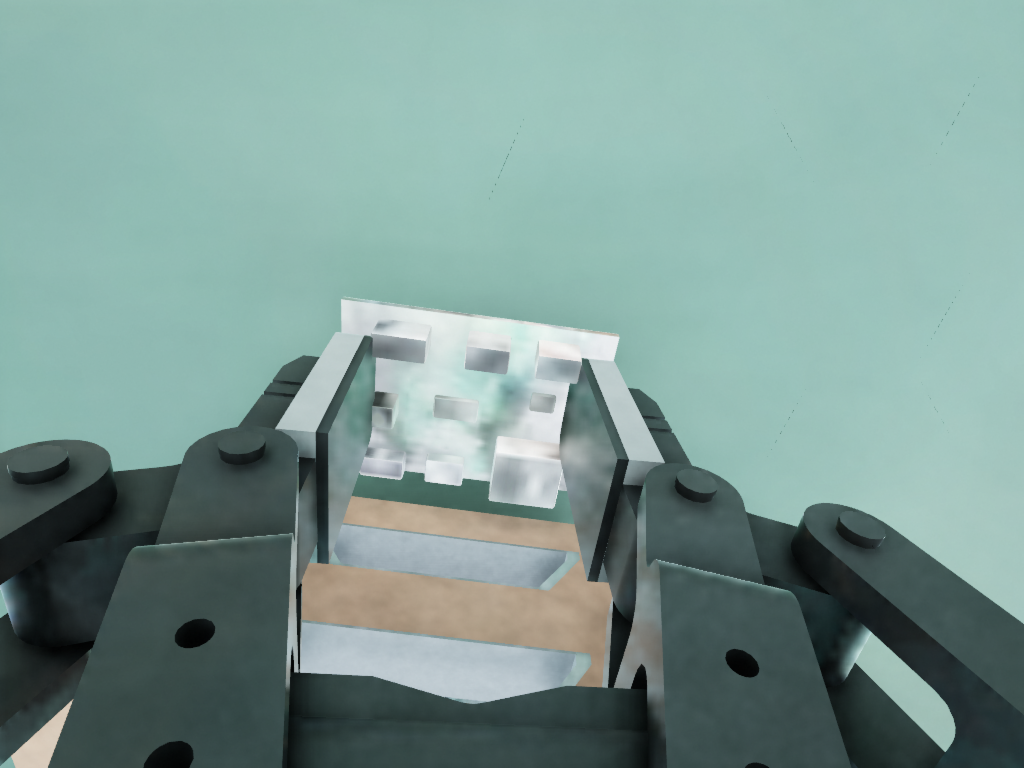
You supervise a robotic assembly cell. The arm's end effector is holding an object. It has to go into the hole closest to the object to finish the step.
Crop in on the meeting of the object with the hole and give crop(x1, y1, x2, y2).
crop(190, 160, 710, 680)
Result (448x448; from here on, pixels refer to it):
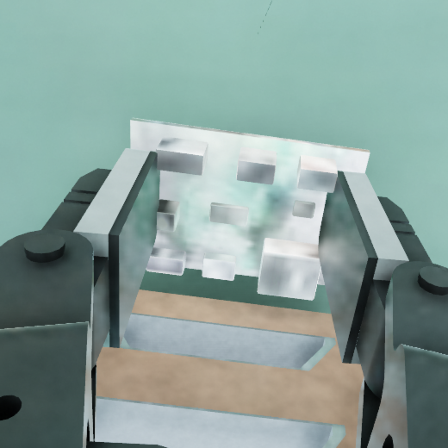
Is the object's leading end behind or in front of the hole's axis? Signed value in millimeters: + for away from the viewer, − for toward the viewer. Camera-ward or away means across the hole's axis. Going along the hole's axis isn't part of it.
3.6
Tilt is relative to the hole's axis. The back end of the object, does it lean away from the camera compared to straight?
No
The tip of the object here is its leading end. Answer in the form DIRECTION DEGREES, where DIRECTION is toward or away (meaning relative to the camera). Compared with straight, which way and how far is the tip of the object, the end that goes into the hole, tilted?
away 3
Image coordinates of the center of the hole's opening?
x=217, y=340
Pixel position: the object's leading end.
x=233, y=281
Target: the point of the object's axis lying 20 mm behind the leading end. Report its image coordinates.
x=241, y=214
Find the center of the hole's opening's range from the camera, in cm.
13.8 cm
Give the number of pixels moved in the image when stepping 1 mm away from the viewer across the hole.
2.8
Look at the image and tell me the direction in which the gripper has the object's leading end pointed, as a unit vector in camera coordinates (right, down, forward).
[-0.13, 0.86, 0.50]
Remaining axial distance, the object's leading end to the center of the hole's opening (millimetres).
16.5 mm
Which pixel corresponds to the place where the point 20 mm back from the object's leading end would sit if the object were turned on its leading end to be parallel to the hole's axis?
x=242, y=211
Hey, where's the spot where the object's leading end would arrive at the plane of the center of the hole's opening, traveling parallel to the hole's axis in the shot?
x=227, y=332
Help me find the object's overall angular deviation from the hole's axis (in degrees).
3
